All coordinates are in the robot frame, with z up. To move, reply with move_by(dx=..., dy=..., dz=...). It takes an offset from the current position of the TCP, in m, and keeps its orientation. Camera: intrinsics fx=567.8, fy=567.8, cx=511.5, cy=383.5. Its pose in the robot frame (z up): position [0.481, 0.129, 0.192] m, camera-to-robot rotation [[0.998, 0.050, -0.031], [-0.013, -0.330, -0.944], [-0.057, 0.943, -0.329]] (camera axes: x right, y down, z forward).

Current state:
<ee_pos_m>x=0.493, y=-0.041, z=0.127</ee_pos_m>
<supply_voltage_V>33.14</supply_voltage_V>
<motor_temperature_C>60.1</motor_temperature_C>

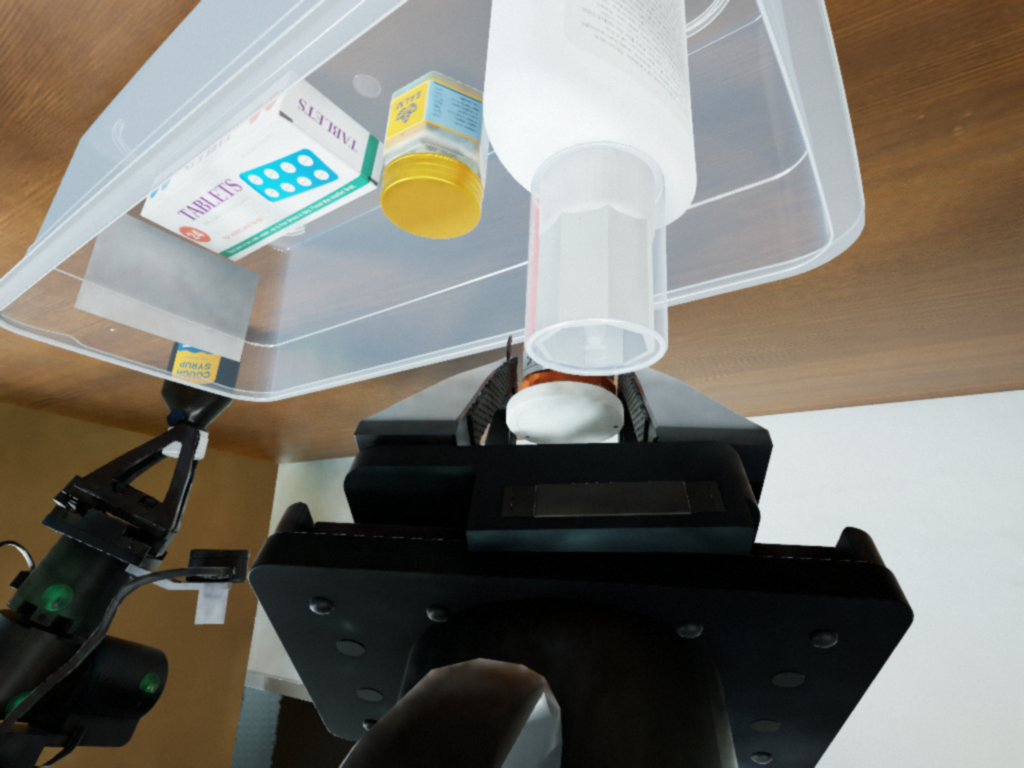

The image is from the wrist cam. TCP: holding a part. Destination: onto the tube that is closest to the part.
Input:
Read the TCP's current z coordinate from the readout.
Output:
0.127 m
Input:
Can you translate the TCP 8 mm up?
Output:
move_by(dx=0.000, dy=0.000, dz=0.008)
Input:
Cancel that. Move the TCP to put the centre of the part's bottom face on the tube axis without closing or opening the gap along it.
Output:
move_by(dx=0.001, dy=-0.002, dz=0.000)
